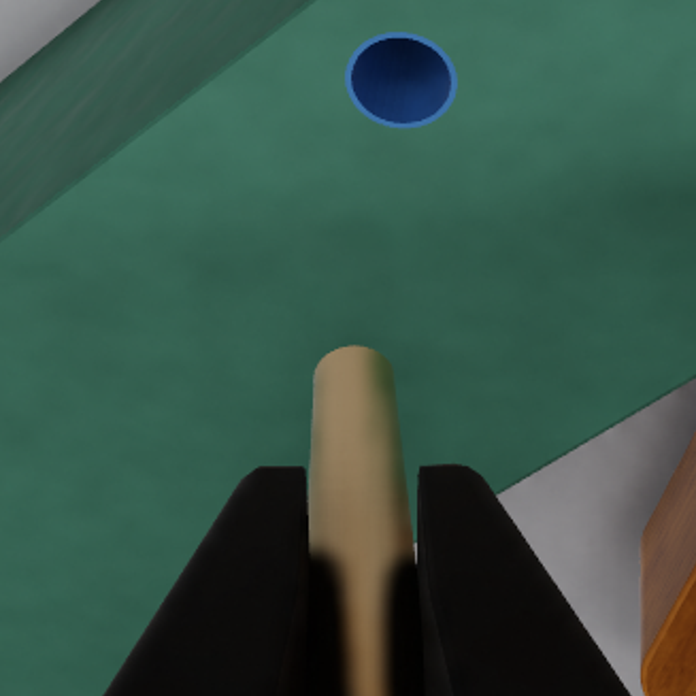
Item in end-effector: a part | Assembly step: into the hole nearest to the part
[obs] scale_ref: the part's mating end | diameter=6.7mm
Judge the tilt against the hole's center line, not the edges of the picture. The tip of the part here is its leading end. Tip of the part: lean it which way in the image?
Right
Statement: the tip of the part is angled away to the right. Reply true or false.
false
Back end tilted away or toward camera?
toward
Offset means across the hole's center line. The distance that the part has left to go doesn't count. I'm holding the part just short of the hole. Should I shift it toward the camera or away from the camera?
I should shift it toward the camera.
